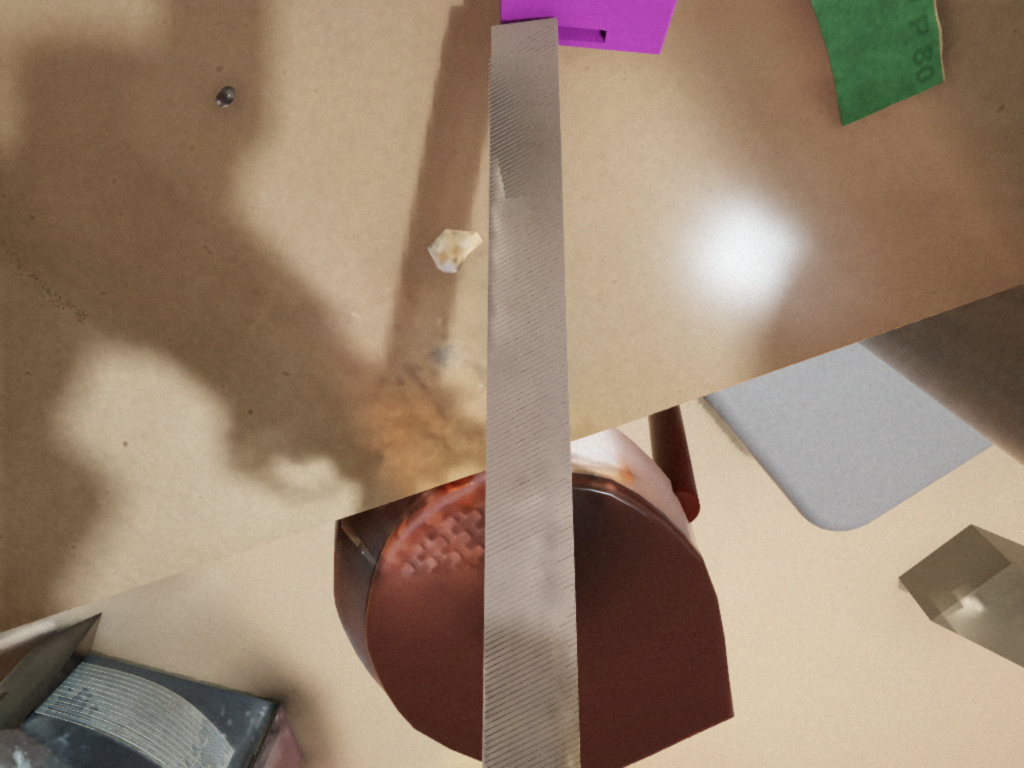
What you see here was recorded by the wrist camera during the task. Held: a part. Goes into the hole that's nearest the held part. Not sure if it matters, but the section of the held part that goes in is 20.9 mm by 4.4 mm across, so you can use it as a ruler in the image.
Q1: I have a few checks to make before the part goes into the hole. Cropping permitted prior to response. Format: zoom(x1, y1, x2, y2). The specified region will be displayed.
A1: zoom(410, 0, 680, 270)
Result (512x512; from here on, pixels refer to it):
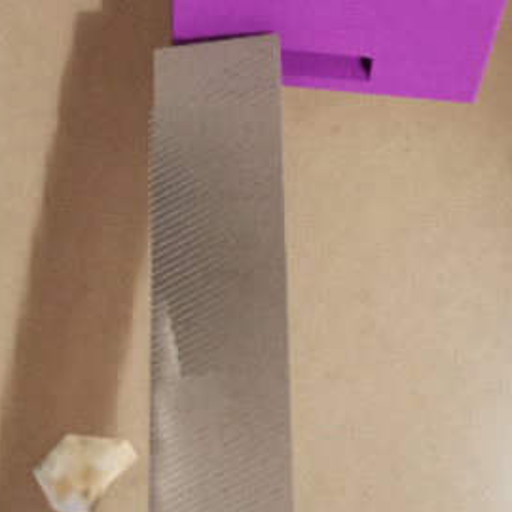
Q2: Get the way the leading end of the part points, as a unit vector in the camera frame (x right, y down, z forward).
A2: [0.00, -0.98, 0.20]
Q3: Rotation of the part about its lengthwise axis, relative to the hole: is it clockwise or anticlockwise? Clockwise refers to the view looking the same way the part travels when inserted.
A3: anticlockwise
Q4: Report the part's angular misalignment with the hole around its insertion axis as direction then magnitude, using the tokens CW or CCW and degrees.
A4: CCW 7.4
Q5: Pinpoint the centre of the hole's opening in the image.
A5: (302, 63)
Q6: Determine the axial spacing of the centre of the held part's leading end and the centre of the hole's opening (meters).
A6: 0.0028 m
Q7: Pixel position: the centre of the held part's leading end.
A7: (217, 45)
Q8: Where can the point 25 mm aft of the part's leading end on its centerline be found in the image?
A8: (217, 187)
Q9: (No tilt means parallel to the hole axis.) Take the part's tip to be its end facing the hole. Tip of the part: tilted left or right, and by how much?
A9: Left by 5.4°
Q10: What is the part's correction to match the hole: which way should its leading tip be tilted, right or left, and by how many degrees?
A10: Right, 5.4 degrees
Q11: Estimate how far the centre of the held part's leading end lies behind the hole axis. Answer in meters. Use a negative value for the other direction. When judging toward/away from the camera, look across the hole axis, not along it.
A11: -0.0057
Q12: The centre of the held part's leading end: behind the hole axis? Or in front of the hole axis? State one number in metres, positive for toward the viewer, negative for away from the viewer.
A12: 0.0057
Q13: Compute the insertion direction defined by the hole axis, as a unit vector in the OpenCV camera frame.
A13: [0.10, -0.97, 0.22]
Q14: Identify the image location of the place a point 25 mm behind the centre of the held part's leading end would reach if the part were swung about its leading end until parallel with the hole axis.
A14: (202, 184)
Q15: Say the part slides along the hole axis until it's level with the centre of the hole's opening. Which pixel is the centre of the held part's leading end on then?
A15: (219, 30)
